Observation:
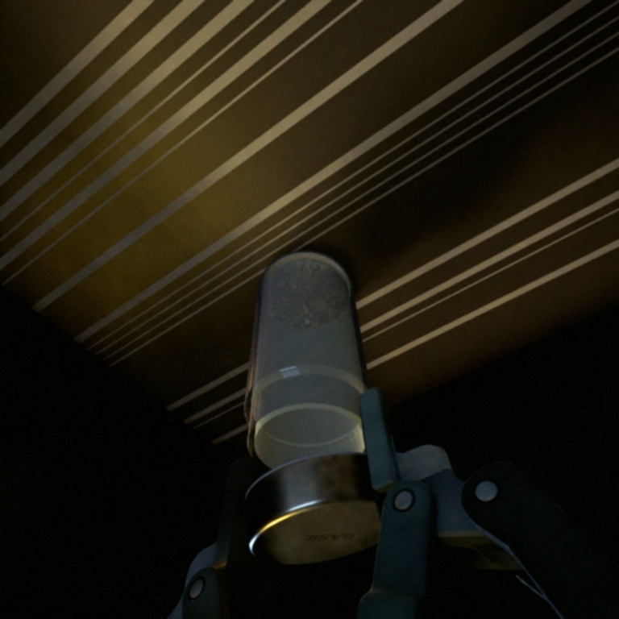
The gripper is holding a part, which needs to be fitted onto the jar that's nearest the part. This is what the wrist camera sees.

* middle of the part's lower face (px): (319, 489)
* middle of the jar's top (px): (309, 415)
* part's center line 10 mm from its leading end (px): (325, 522)
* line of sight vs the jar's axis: 49.8°
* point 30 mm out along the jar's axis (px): (311, 497)
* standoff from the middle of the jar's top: 2.5 cm
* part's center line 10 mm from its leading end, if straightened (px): (320, 521)
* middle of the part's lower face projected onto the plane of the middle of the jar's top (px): (316, 424)
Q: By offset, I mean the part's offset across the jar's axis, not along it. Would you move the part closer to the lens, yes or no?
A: Yes
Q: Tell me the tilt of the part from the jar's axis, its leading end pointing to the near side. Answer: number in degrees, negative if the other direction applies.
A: 8.3
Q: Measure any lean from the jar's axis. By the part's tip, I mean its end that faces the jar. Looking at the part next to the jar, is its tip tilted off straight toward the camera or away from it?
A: Its tip is tilted off toward the camera.
